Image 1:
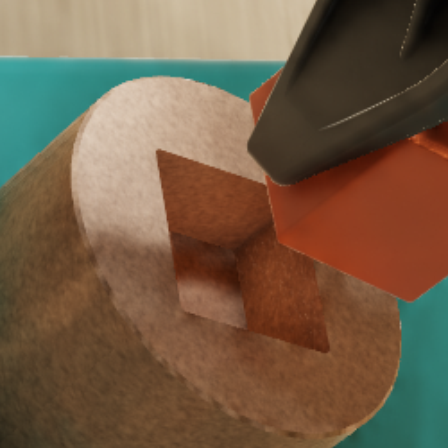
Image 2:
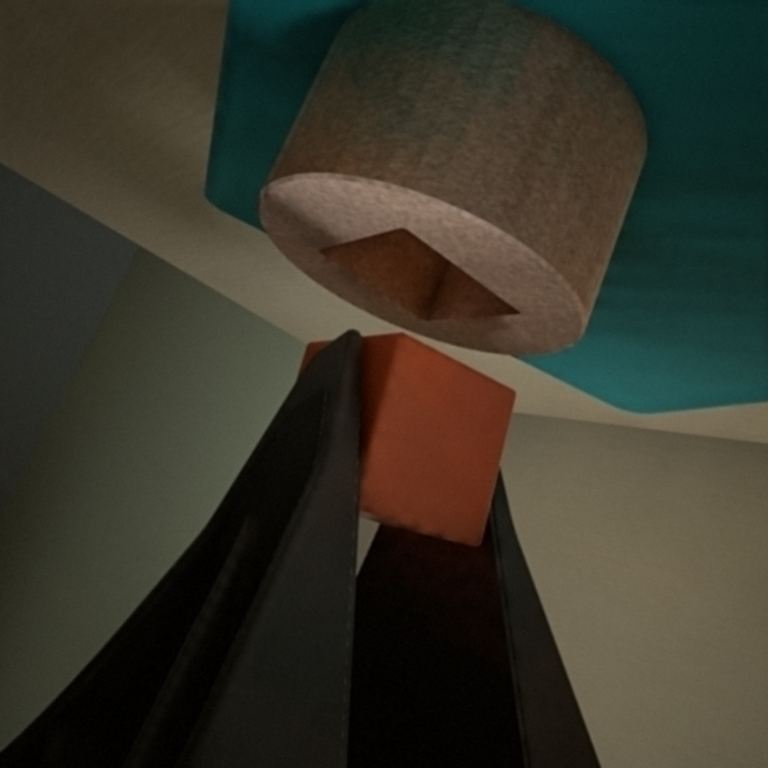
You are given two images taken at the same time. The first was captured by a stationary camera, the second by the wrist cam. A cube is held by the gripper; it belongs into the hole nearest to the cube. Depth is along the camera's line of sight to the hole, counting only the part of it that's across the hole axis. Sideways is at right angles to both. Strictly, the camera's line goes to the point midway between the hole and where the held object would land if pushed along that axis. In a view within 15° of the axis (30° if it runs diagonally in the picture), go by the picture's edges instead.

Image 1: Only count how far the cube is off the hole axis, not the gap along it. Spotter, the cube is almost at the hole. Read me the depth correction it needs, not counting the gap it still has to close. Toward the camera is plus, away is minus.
+4.8 mm
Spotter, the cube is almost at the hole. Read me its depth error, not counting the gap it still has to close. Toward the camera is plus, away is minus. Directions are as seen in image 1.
-4.8 mm
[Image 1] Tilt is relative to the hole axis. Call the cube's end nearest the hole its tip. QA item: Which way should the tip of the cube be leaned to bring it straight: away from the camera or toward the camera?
The tip should be leaned 6° away from the camera.
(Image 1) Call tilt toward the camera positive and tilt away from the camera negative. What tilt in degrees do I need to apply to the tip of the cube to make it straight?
-6°
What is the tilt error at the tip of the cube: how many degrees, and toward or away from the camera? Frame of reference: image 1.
6° toward the camera
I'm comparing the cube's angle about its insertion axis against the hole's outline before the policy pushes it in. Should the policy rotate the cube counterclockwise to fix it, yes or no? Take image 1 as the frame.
Yes.
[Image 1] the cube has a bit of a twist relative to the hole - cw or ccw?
cw
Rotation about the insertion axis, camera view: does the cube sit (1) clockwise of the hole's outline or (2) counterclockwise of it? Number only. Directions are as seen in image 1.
1
